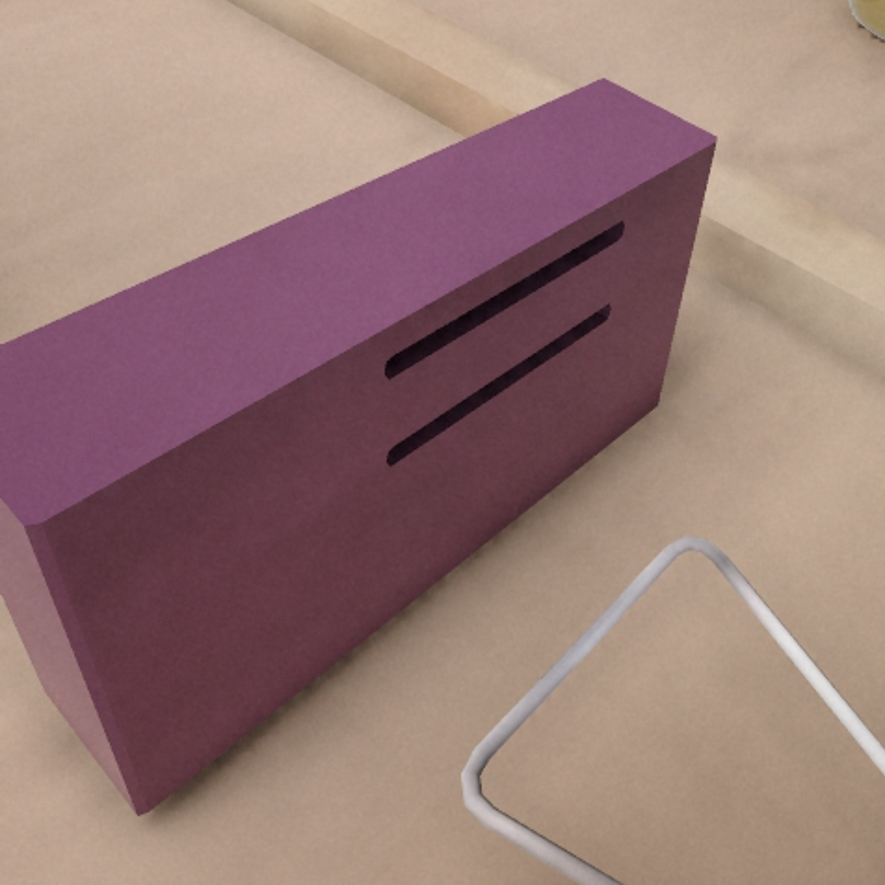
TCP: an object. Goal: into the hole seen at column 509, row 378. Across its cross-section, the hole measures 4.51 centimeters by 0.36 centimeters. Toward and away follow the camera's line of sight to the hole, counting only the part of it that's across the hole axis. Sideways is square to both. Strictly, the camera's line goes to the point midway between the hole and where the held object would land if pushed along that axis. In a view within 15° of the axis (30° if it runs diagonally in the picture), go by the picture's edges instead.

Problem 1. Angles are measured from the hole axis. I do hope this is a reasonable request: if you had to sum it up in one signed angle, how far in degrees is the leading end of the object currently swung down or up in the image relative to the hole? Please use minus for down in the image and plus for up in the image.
-2°
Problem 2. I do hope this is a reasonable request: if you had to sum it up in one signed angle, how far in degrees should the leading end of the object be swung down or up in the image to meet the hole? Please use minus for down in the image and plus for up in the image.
+2°
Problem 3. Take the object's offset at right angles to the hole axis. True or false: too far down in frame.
True
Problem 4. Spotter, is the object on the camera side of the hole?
Yes
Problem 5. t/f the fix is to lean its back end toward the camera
true
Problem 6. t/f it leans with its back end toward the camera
false
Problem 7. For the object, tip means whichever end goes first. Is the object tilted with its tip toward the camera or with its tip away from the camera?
It's tilted 3° with its tip toward the camera.
